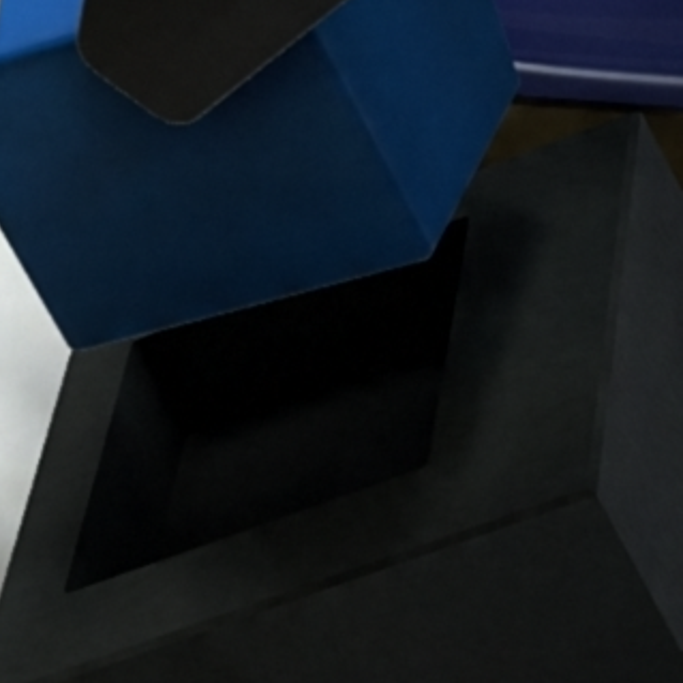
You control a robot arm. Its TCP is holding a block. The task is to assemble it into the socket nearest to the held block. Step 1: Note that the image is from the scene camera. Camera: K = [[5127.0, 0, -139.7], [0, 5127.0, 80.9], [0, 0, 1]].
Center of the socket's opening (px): [271, 399]
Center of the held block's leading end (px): [301, 219]
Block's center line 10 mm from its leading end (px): [257, 115]
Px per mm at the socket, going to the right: 11.5
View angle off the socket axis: 65°
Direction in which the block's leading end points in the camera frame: [0.39, 0.88, 0.26]
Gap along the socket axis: 1.6 cm
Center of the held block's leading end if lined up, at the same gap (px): [187, 251]
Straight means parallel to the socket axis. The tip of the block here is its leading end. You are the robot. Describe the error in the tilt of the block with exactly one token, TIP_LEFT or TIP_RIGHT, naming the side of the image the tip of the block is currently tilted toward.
TIP_LEFT
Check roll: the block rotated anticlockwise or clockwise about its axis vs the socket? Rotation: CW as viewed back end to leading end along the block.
Clockwise
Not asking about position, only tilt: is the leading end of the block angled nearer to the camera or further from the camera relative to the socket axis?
Nearer
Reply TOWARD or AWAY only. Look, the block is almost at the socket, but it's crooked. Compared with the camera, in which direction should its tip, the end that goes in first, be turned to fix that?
AWAY
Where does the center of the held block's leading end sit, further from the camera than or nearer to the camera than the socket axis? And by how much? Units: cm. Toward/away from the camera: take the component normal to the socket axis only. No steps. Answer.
Nearer, 0.6 cm
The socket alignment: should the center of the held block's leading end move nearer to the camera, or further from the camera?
Further
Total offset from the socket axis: 1.1 cm
